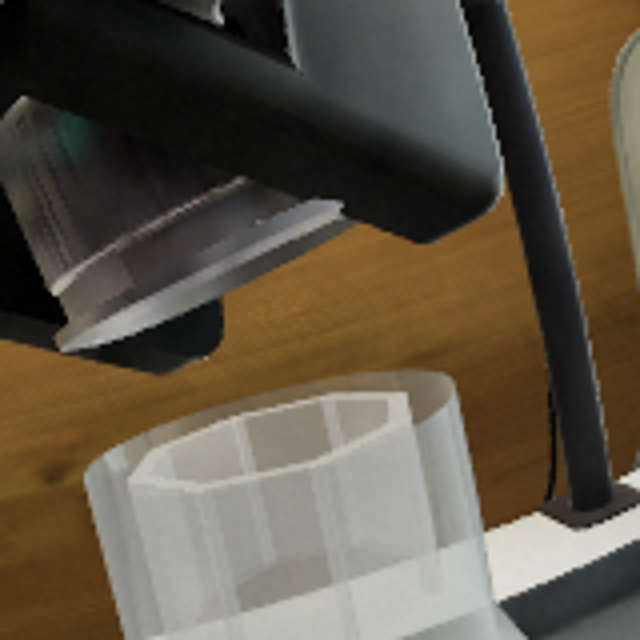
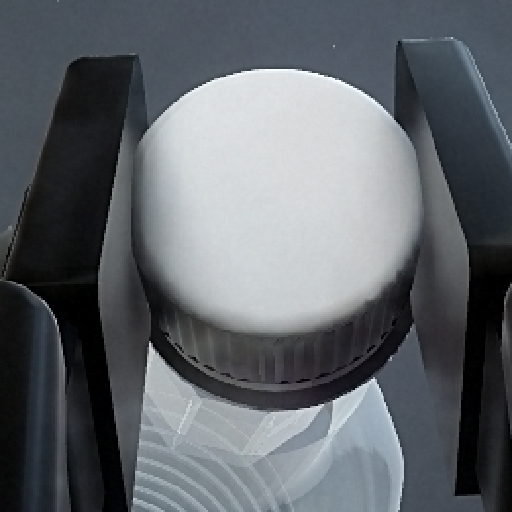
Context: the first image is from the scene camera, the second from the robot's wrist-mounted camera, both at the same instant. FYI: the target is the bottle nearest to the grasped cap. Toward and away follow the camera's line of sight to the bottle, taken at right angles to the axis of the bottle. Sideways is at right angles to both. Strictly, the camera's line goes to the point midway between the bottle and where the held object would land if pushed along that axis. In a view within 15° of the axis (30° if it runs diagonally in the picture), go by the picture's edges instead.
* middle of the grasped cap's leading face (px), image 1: (240, 277)
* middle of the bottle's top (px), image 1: (271, 436)
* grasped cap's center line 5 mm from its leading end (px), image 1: (210, 214)
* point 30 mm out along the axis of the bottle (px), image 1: (167, 33)
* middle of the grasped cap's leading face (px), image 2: (277, 271)
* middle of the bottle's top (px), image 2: (249, 326)
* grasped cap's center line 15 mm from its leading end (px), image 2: (275, 196)
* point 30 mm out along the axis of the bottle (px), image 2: (322, 177)
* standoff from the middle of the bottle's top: 12 mm
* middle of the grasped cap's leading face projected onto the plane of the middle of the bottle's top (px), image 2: (252, 322)
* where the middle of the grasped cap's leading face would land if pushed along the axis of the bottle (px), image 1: (278, 435)
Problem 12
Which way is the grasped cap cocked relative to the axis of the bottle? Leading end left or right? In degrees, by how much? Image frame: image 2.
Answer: right, 11.4°
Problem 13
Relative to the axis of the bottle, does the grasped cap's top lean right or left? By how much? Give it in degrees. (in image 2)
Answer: left, 11.4°
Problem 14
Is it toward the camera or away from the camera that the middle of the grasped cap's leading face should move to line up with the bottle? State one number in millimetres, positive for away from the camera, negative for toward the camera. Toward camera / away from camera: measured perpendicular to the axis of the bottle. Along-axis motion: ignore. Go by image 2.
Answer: 0
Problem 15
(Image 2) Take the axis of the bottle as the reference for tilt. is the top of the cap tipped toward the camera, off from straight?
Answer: yes
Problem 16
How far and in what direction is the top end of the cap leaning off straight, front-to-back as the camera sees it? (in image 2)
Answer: 7.2° toward the camera
